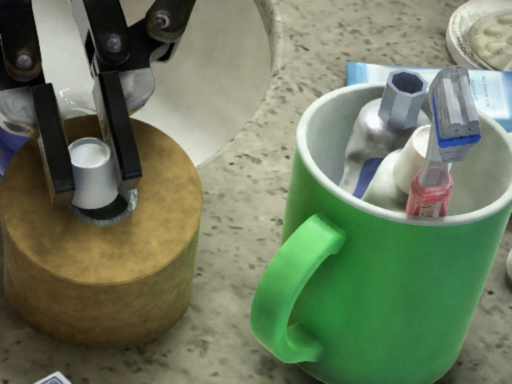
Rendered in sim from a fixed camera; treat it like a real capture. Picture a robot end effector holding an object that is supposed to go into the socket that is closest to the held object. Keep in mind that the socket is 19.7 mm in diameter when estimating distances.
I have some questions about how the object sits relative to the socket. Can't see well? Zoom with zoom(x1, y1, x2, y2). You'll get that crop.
zoom(20, 120, 160, 260)
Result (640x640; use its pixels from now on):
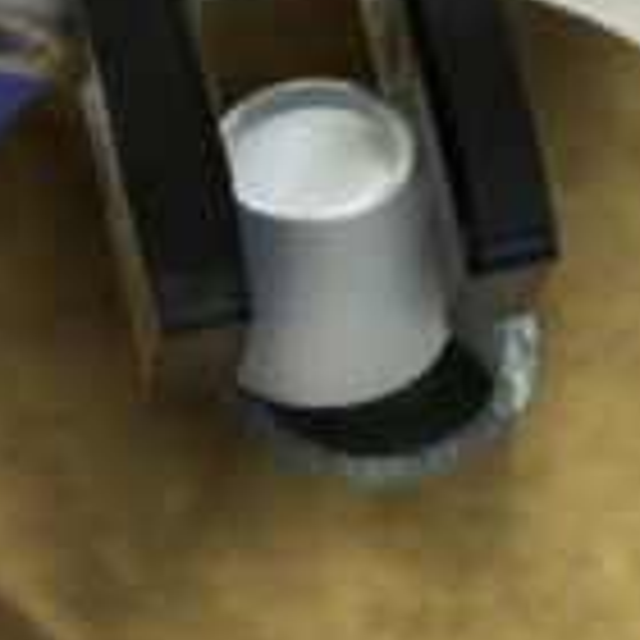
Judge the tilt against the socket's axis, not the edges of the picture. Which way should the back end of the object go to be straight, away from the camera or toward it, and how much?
Toward the camera, 13.4 degrees.
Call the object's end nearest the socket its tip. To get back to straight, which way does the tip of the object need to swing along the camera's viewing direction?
Away from the camera
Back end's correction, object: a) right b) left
a
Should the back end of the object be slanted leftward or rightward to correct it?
It should be slanted rightward.
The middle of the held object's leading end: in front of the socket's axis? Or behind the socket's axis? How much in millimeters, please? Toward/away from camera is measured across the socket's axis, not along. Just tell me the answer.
In front, 0.2 mm
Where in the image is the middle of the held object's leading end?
[329, 324]
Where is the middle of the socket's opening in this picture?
[374, 345]
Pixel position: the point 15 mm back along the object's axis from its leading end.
[317, 177]
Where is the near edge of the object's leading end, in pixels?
[327, 412]
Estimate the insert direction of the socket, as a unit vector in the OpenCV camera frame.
[-0.10, 0.53, 0.84]
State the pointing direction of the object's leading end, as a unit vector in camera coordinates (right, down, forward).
[-0.03, 0.71, 0.70]
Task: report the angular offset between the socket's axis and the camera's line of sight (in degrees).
31.9°
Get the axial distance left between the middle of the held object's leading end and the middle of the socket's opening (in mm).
3.2 mm
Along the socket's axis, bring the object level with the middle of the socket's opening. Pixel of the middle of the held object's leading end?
[329, 347]
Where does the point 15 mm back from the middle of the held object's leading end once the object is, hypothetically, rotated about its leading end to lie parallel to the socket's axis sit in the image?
[328, 214]
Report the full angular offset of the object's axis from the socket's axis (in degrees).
13.7°
